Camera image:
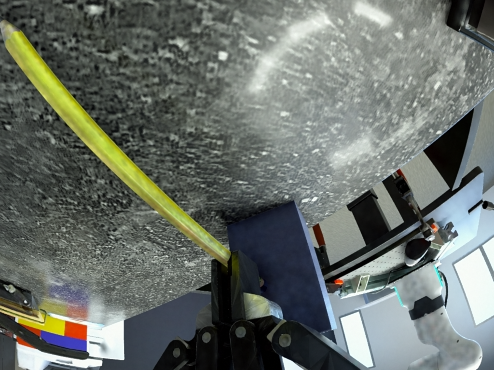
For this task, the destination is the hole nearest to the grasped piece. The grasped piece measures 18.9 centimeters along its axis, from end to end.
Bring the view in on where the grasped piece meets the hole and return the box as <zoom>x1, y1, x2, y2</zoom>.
<zoom>210, 240, 310, 340</zoom>
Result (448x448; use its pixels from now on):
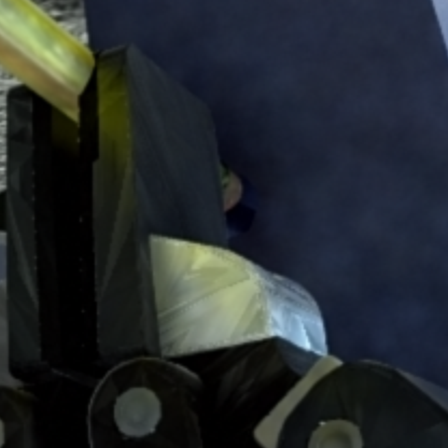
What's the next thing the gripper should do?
Tilt the grasped piece's back end 6° down in the image and 9° toward the camera, pivoting on its leading end. Shift the grasped piece 1 mm down in the image. Then slide it straight in.
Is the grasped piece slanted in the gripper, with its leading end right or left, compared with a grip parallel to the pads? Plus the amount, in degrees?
0°
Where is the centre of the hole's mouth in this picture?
(226,204)
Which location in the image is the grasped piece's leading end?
(224,193)
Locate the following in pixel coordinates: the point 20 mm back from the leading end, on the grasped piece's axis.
(155,141)
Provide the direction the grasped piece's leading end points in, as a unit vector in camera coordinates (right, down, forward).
[0.49, 0.64, 0.59]
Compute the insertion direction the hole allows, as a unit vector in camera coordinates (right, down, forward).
[0.42, 0.53, 0.74]
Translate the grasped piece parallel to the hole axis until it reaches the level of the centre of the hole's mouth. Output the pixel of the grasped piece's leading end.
(234,197)
